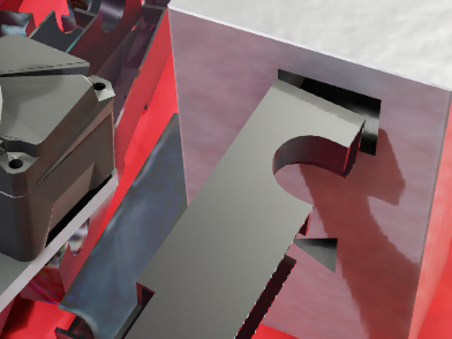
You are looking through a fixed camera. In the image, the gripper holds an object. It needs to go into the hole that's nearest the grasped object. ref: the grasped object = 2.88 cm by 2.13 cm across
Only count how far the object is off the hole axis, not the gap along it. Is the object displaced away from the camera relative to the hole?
No

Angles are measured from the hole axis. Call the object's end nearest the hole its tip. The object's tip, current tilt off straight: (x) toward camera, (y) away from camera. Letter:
x

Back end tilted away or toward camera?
away

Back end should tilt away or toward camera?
toward

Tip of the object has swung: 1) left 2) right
2

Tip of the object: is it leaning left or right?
Right.

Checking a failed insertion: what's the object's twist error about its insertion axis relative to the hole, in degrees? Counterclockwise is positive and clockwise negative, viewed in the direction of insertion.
-6°

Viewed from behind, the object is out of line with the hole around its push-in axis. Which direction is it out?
Clockwise

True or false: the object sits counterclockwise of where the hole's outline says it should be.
False.

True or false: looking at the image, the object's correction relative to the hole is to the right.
True
